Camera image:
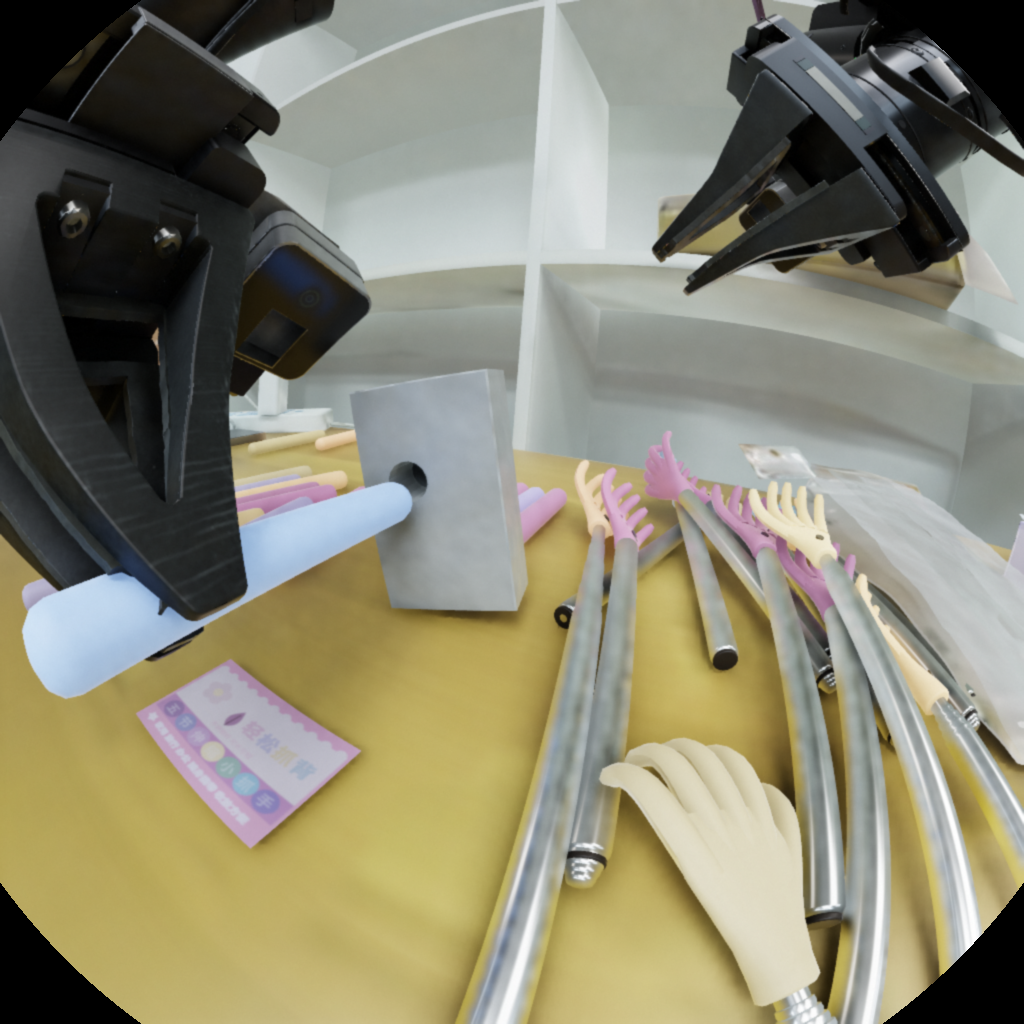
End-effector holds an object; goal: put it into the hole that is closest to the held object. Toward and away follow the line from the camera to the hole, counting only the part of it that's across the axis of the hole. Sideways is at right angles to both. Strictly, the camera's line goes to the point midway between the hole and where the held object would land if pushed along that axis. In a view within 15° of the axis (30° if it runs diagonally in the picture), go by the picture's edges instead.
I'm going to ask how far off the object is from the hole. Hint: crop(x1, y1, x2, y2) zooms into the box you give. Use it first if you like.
crop(300, 430, 480, 610)
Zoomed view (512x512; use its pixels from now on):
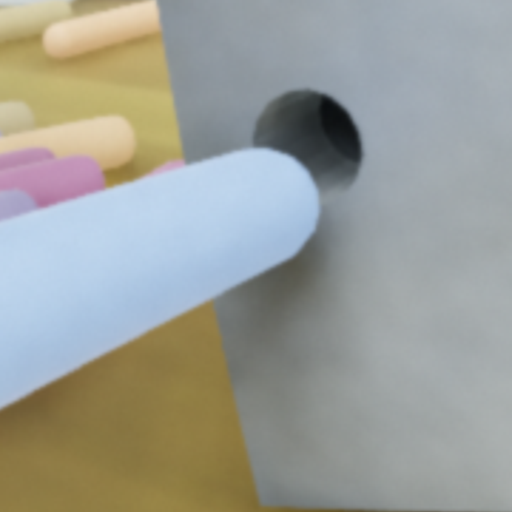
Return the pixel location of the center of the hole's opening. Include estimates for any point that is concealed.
(306, 147)
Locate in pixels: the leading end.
(272, 202)
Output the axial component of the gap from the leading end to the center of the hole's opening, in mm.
7.7
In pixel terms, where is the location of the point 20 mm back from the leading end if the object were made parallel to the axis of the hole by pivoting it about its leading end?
(179, 260)
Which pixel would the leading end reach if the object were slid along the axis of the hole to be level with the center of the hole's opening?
(303, 183)
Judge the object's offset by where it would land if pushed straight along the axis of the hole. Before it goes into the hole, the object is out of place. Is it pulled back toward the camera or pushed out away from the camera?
Pushed out
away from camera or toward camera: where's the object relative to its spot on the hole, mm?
away from camera, 2.6 mm
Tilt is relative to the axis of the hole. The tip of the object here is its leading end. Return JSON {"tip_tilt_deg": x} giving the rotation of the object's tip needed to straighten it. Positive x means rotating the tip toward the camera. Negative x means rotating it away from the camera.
{"tip_tilt_deg": 4}
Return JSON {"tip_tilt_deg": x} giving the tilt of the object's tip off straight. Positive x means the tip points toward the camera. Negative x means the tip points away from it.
{"tip_tilt_deg": -4}
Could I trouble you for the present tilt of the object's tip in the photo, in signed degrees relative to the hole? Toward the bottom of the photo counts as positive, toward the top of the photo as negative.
+5°
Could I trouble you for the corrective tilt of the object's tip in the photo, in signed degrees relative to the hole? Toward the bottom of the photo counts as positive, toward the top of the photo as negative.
-5°
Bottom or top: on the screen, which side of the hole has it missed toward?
bottom
